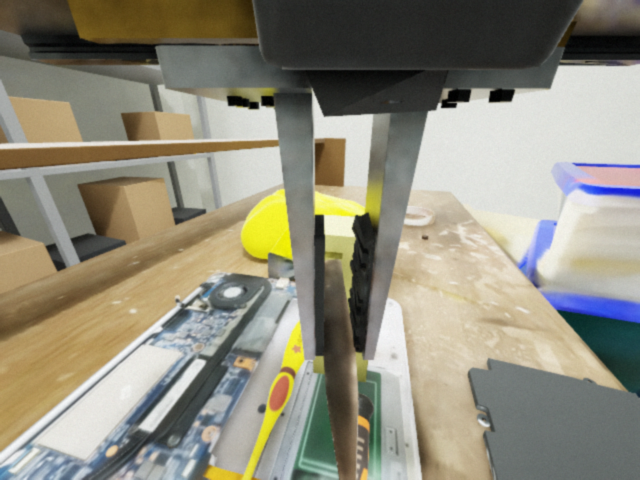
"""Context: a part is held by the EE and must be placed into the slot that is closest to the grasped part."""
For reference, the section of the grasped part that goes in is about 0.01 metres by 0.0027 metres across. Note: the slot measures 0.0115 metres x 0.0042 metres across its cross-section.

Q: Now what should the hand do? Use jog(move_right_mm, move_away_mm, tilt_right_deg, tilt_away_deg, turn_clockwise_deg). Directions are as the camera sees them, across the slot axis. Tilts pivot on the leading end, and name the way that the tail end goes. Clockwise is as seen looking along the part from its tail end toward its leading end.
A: jog(-1.1, -1.4, -12, 1, 5)
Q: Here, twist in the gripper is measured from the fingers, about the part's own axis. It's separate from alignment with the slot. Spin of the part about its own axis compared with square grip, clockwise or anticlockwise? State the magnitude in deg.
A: Anticlockwise, 5°
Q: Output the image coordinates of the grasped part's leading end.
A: x=332, y=261
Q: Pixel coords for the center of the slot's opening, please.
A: x=333, y=255
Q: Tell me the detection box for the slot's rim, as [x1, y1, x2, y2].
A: [323, 251, 342, 259]
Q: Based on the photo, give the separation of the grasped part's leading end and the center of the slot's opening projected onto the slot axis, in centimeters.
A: 0.44 cm
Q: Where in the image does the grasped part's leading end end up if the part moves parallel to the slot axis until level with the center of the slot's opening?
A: x=333, y=257
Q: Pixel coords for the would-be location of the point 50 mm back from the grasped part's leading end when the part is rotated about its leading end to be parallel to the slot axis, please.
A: x=311, y=317
